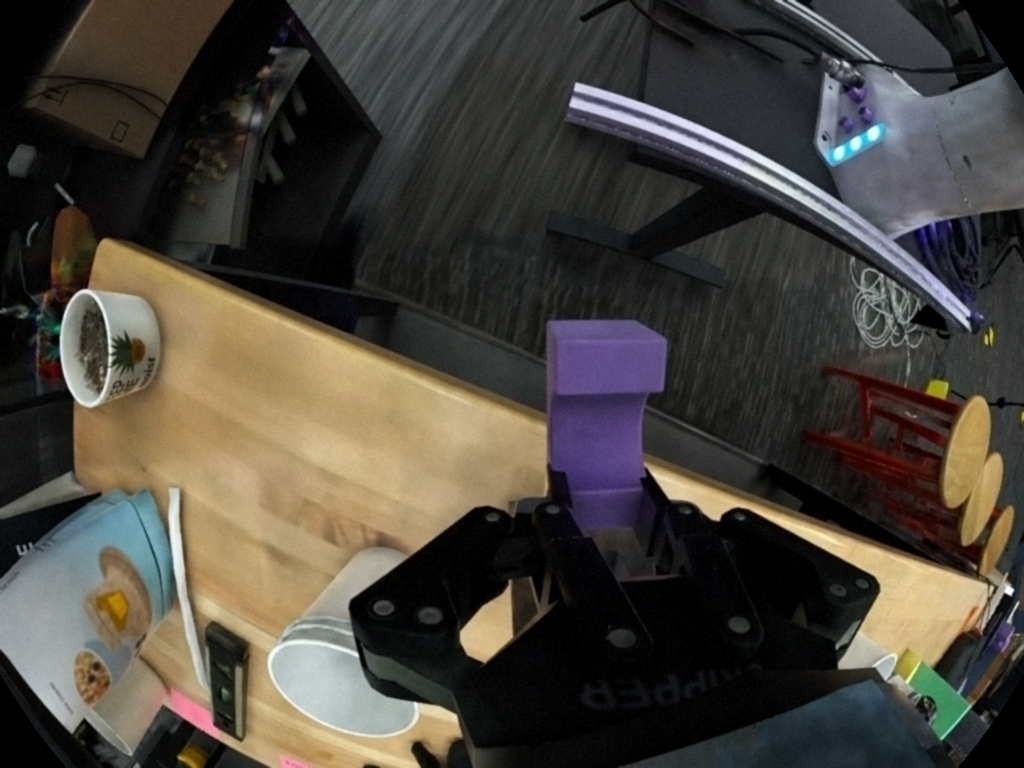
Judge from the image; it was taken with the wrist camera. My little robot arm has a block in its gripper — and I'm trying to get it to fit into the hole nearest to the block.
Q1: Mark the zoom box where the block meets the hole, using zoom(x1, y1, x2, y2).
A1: zoom(380, 300, 790, 710)
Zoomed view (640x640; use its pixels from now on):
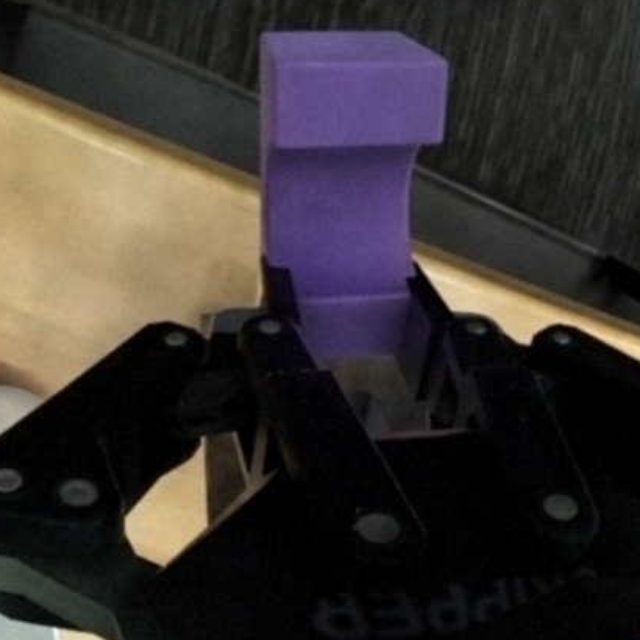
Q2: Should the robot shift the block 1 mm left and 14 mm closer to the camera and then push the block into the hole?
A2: No. Swing the block's tail end 10° farther from the camera, pivoting on its leading end. Then make that move, and slide it straight in.
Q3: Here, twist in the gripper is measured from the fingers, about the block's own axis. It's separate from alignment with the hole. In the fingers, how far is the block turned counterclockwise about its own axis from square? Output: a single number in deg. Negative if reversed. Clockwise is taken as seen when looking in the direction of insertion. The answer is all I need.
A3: 2
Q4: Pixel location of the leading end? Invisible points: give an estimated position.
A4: (331, 316)
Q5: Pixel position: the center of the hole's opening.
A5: (320, 434)
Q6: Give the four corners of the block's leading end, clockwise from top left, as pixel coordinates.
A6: (259, 283), (381, 276), (415, 353), (269, 364)
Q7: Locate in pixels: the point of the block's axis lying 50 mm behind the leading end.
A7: (342, 146)
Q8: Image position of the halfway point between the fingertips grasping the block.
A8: (334, 288)
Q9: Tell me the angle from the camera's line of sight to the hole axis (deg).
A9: 54°
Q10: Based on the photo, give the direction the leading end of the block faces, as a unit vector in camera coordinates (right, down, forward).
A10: [0.03, 0.95, 0.31]
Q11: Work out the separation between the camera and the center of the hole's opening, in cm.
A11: 18.1 cm
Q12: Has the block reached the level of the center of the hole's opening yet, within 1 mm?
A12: No
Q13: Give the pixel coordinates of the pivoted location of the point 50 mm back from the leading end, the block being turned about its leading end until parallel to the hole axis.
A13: (338, 137)
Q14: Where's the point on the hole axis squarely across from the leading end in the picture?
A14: (326, 339)
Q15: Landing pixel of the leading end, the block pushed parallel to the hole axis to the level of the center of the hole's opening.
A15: (325, 407)
